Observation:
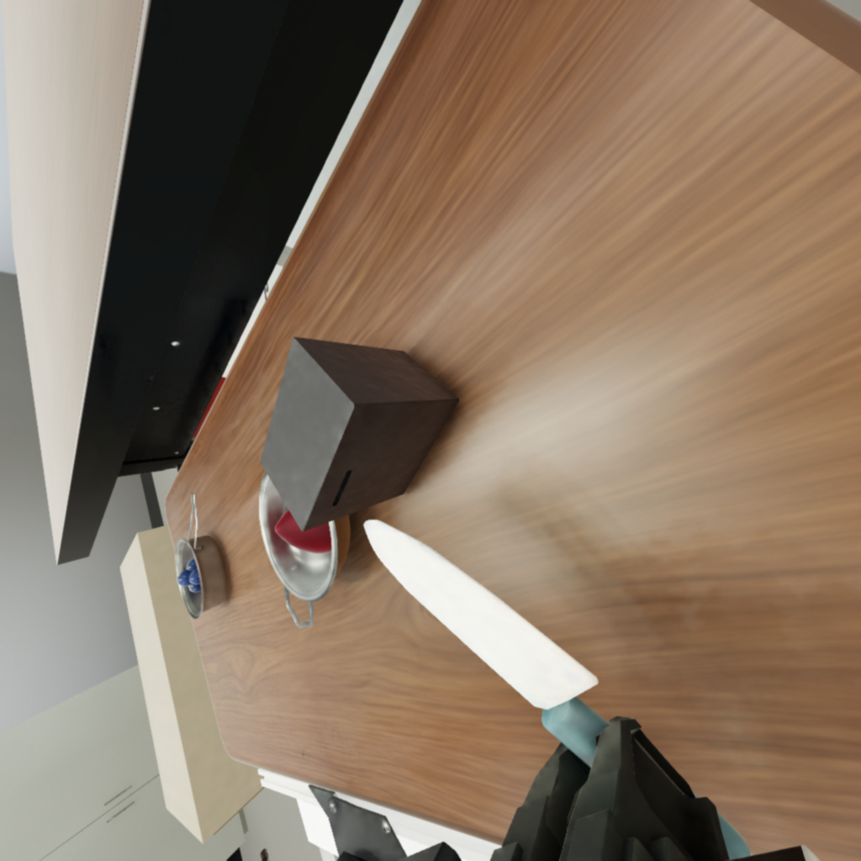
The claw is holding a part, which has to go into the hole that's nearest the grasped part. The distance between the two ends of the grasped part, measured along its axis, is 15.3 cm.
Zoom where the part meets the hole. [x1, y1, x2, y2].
[190, 290, 690, 790]
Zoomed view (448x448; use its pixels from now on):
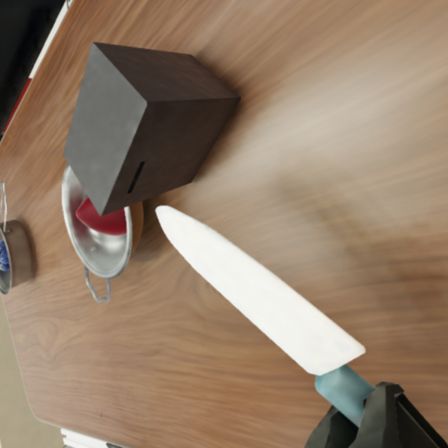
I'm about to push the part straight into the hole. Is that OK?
No. Swing the part's back end 12° left and 10° to the near side, pivoting on its leading end. Move the part 15.8 mm to the far side. Then guide it straight in.
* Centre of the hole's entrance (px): (135, 178)
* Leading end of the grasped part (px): (156, 207)
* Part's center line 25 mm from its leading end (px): (204, 249)
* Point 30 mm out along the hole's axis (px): (170, 225)
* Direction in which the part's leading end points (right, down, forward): [-0.78, -0.59, 0.21]
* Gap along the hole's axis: 25.3 mm
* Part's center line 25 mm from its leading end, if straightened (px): (194, 259)
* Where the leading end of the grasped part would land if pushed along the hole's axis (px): (125, 164)
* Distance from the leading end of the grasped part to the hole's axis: 15.8 mm
